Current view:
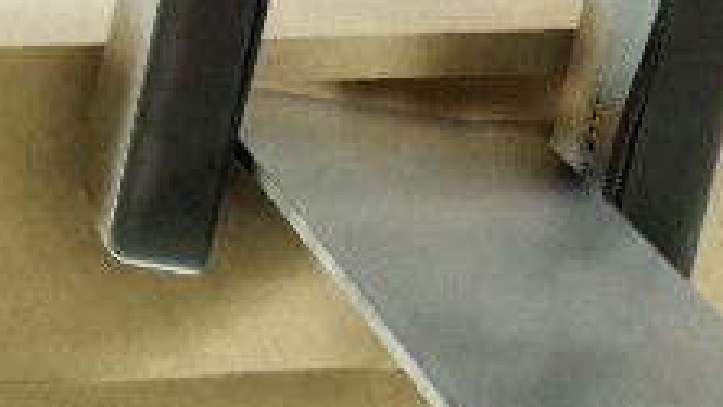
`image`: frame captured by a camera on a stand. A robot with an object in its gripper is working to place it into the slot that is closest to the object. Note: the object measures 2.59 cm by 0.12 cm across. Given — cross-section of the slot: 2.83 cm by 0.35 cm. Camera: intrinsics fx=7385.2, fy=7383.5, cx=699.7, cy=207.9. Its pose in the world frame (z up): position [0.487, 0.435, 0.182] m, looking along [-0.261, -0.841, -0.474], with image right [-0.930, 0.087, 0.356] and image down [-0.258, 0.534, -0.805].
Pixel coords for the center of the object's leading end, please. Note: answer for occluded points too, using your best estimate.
[362, 111]
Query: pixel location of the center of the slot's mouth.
[441, 99]
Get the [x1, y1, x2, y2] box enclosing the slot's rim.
[248, 70, 632, 129]
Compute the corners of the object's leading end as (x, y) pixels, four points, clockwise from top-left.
[188, 76], [537, 130], [534, 145], [185, 91]
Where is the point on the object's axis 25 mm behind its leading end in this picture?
[421, 177]
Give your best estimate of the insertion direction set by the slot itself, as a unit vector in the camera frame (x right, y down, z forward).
[-0.21, -0.21, 0.96]
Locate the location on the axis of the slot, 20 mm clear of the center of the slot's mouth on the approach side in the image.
[492, 154]
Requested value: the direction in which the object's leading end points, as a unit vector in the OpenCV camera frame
[-0.21, -0.19, 0.96]
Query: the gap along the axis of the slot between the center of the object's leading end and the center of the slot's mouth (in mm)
1.1 mm
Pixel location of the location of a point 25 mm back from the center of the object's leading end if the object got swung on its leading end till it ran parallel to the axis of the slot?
[423, 181]
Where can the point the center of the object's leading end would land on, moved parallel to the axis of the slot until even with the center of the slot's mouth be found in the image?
[360, 108]
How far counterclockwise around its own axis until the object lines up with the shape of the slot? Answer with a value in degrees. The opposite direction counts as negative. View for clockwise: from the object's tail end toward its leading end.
11
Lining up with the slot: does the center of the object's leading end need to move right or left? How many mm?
Right, 6.0 mm
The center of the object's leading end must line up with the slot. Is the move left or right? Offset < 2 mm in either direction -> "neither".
Right
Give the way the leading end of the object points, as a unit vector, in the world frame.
[-0.01, -0.93, -0.37]
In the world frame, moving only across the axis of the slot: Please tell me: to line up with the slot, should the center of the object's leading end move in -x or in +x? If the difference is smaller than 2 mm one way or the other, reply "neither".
-x
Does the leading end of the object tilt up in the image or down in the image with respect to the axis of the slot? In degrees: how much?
Down, 1 degree
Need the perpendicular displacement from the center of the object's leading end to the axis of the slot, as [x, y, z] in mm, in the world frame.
[-5.6, -0.8, 2.1]
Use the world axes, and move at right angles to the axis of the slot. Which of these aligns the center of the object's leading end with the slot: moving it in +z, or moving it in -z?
+z
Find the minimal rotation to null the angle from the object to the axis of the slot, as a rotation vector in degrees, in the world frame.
[-1, 0, 0]
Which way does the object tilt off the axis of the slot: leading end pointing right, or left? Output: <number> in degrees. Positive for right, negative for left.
0
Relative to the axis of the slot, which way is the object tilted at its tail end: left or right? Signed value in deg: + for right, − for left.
0
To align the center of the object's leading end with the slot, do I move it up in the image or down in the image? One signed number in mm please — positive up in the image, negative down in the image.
0.4
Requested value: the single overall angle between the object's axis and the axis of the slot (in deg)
1 degree
